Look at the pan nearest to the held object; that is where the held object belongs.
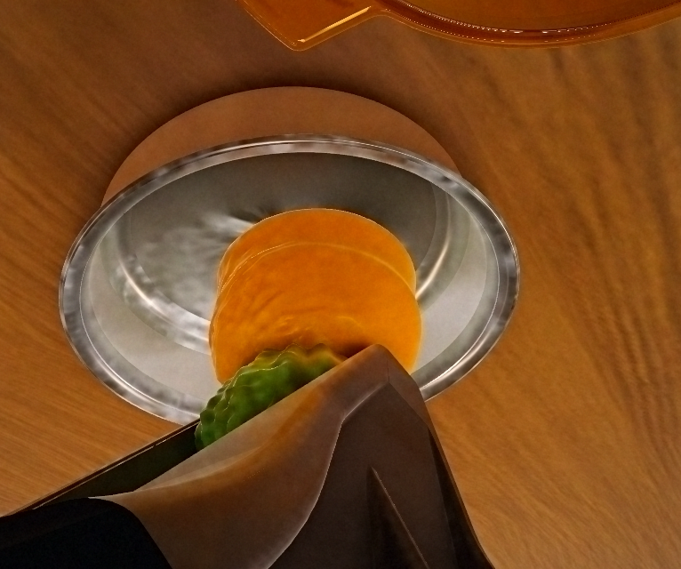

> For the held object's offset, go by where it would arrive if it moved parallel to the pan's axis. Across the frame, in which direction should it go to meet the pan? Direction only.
left
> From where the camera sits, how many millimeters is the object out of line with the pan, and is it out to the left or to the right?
5 mm, to the right
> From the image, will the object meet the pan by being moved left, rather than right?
Yes
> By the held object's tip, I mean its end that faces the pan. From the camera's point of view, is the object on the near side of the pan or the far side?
The near side.
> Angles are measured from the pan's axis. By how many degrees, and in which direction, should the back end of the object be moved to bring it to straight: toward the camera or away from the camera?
5.5°, away from the camera
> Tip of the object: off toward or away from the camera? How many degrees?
Away, 5.5°
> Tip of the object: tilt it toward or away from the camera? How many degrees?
Toward, 5.5°
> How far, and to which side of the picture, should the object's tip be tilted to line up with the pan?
4.6° to the left
